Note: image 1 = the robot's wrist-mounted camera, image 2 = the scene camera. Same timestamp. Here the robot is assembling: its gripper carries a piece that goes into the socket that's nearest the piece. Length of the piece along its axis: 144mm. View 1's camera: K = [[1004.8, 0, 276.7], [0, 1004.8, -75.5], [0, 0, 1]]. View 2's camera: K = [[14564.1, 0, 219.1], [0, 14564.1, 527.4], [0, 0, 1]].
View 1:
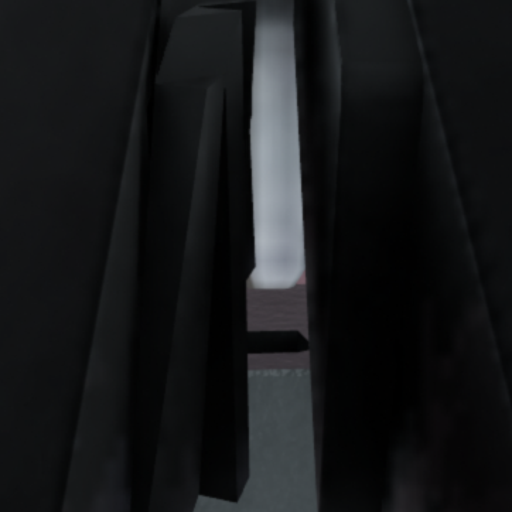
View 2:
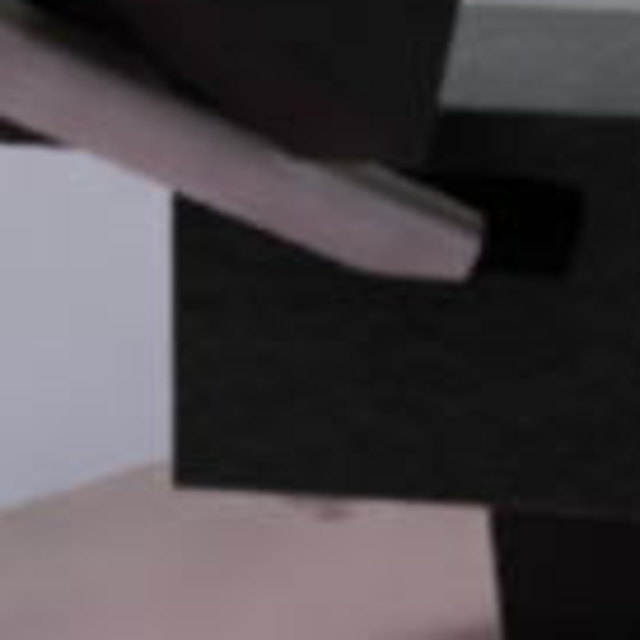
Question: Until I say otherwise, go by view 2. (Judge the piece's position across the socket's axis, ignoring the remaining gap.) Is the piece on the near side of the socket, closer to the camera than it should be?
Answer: No
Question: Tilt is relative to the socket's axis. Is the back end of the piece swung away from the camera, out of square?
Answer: No
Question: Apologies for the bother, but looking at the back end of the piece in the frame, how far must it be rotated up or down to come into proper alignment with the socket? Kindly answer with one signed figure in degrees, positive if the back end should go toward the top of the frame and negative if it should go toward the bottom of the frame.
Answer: -17°
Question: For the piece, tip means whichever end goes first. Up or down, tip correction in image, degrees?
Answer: Up 17°
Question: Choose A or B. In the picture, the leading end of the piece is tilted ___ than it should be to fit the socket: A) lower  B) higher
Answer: A
